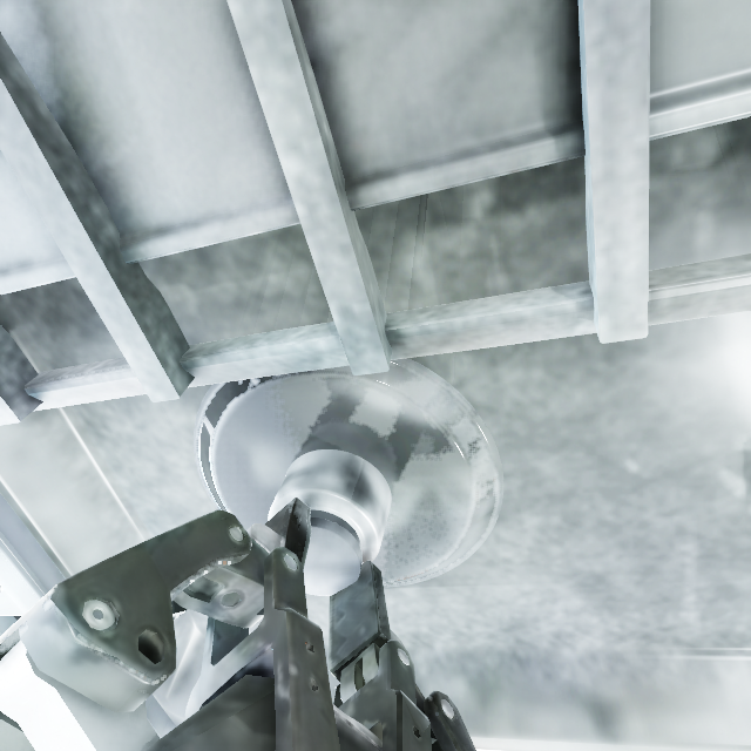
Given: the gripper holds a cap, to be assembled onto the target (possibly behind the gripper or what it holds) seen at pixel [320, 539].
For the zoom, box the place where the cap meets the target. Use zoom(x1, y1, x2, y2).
zoom(220, 460, 390, 630)
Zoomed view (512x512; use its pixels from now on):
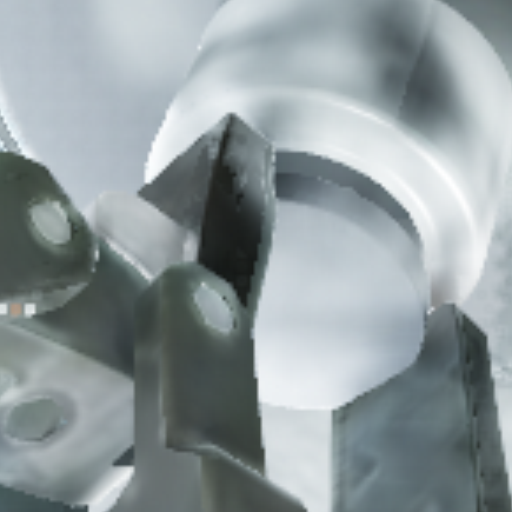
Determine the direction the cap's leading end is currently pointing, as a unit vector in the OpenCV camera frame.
[0.14, -0.43, 0.89]
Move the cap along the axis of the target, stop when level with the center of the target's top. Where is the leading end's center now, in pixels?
(300, 261)
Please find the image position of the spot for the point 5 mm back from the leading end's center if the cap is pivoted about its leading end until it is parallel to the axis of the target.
(284, 307)
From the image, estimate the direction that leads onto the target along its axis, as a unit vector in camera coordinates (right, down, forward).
[0.19, -0.48, 0.86]
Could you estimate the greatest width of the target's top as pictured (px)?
260 px
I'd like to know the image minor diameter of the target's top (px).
174 px
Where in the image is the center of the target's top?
(304, 240)
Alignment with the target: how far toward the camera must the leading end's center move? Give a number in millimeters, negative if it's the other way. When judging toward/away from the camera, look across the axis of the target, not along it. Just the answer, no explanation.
+4.0
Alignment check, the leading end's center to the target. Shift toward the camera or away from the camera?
toward
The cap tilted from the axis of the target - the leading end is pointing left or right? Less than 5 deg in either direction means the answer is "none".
none
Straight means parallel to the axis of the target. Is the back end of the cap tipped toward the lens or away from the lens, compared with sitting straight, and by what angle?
Toward the lens, 4°
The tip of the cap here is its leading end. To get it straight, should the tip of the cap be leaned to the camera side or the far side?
Lean it 4° to the camera side.
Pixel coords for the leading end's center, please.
(295, 275)
